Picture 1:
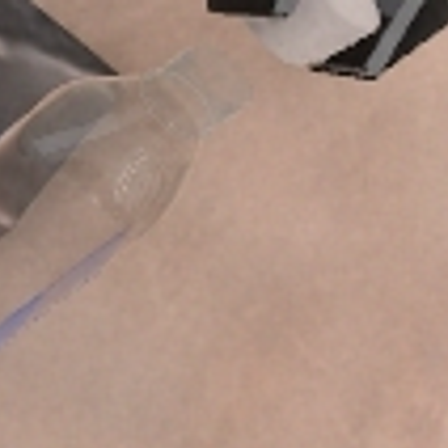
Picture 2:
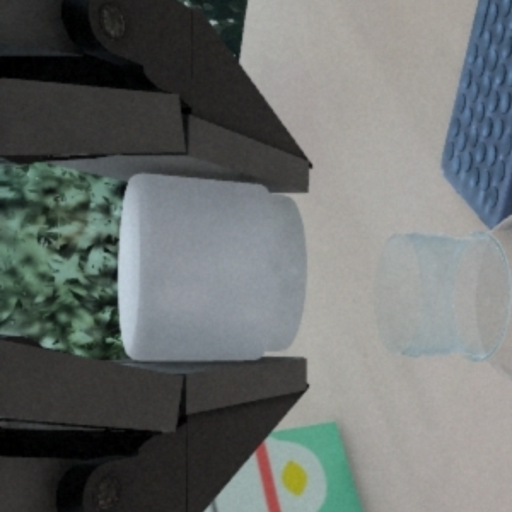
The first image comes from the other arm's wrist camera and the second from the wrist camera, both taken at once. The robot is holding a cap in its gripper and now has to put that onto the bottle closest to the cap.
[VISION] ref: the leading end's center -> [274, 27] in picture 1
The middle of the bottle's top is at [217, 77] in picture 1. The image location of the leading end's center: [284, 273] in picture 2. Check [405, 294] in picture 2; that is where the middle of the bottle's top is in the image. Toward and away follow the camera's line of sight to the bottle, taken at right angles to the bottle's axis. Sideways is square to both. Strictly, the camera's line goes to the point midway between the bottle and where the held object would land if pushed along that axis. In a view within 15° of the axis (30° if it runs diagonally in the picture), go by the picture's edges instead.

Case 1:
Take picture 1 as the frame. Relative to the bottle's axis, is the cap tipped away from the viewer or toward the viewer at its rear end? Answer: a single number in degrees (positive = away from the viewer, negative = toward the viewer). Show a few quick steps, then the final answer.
If it were straight, the cap would be seen about 67° from end-on
It's seen about 67° from end-on
Its rear end leans 67 - 67 = 0°
=> 0
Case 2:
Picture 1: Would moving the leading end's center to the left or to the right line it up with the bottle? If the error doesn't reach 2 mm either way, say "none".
right
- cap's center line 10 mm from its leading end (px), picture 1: [302, 11]
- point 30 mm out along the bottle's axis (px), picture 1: [298, 27]
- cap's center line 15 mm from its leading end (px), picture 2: [192, 269]
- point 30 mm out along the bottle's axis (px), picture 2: [248, 290]
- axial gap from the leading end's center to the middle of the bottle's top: 24.4 mm
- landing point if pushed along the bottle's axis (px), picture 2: [410, 278]
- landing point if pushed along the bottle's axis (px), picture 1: [209, 69]
